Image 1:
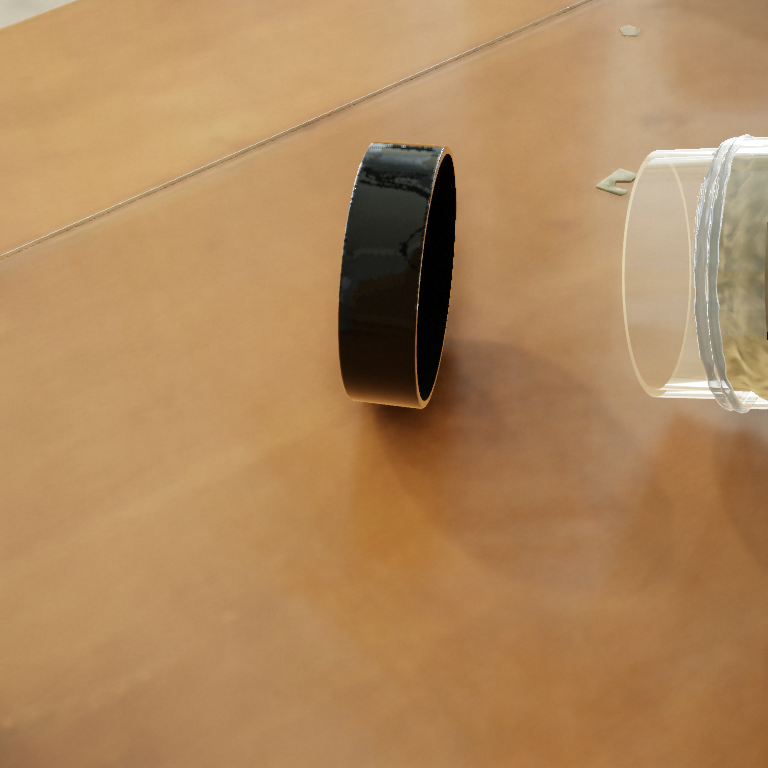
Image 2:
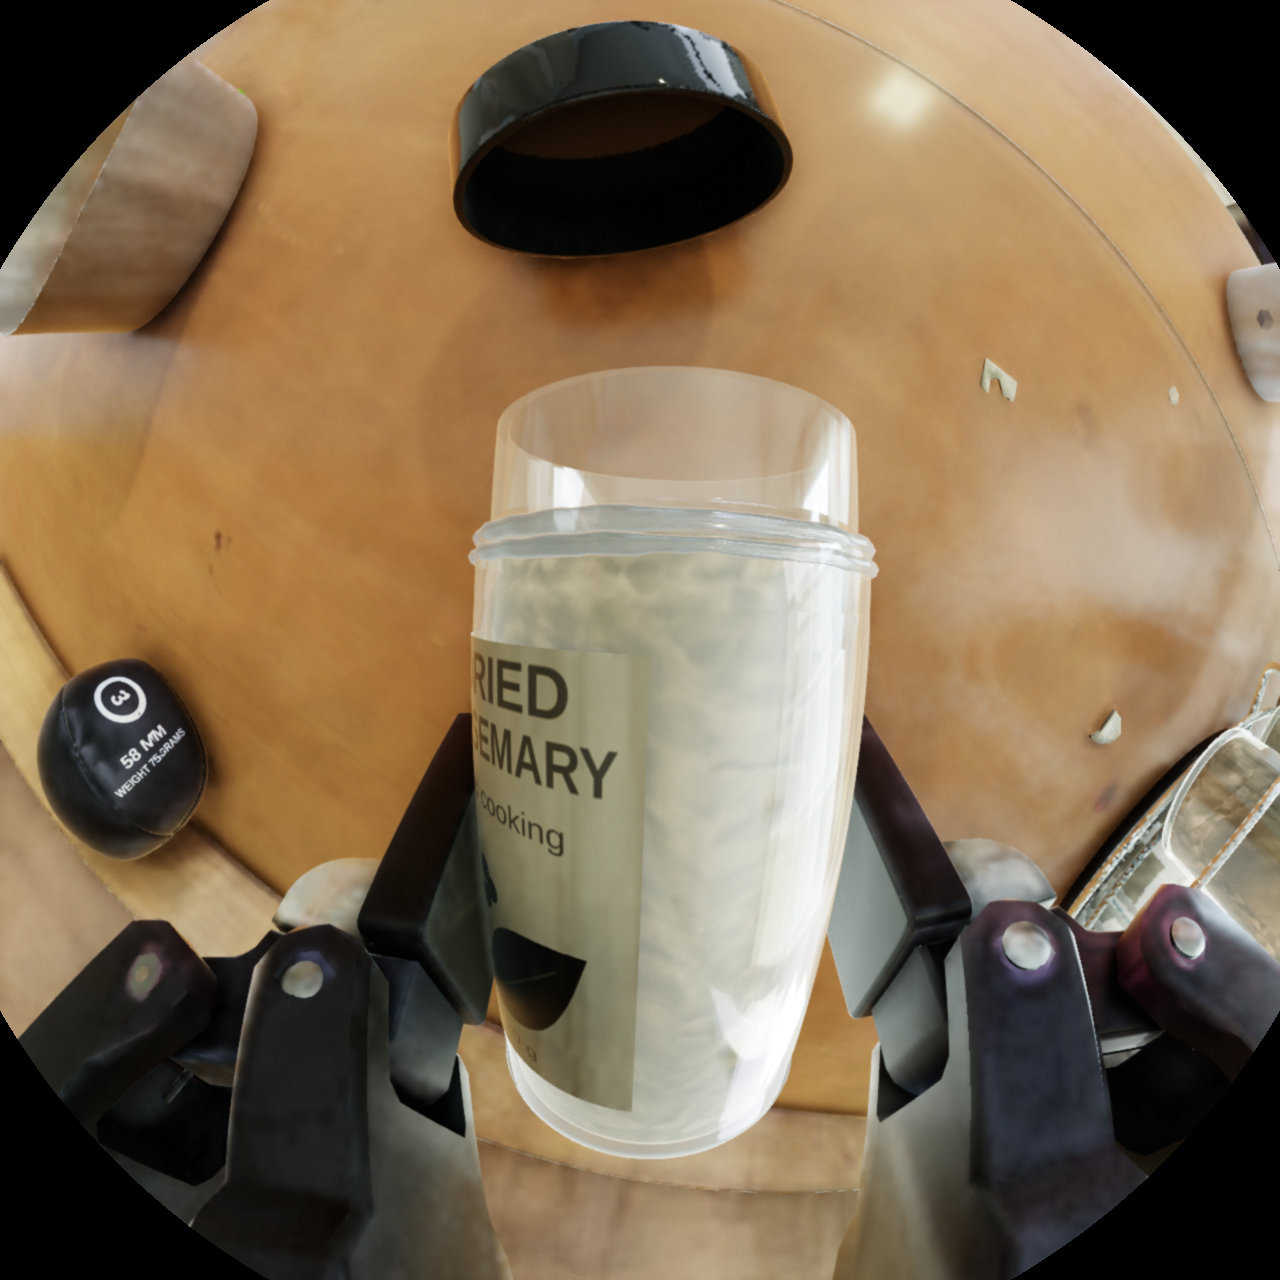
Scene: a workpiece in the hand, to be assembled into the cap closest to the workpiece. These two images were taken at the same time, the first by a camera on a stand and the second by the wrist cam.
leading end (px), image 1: [659, 274]
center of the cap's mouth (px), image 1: [437, 278]
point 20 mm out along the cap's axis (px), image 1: [556, 289]
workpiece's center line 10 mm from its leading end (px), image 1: [720, 274]
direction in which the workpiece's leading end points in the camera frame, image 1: [-0.90, -0.03, 0.44]
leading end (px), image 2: [676, 442]
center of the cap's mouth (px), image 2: [625, 191]
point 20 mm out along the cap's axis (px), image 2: [650, 320]
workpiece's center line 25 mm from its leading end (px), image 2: [669, 663]
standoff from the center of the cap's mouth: 36 mm
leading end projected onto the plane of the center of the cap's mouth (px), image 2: [626, 172]
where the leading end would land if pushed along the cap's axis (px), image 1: [437, 253]

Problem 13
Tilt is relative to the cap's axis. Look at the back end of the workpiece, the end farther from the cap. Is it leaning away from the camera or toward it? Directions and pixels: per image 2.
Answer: Toward it

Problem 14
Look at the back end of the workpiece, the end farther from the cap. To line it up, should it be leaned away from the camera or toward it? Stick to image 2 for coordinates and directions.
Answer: Away

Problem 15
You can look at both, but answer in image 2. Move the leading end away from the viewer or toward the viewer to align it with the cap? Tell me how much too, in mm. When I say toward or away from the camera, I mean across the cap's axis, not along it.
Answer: 5 mm away

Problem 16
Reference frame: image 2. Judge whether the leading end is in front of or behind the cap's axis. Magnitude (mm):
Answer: 5 mm in front

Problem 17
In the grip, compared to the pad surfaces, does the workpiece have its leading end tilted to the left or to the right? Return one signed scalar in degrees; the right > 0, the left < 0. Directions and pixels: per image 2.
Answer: 4

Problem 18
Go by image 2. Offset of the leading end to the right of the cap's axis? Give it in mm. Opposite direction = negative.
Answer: 1

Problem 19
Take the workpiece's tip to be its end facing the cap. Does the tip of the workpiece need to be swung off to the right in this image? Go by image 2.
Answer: No.

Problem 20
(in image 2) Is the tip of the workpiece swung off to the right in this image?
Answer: Yes.

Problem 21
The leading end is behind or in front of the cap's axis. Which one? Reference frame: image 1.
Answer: in front

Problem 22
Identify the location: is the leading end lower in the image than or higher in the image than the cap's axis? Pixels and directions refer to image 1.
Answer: higher

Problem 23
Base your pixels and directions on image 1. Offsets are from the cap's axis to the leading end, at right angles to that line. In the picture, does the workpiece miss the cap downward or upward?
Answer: It misses upward in the picture.
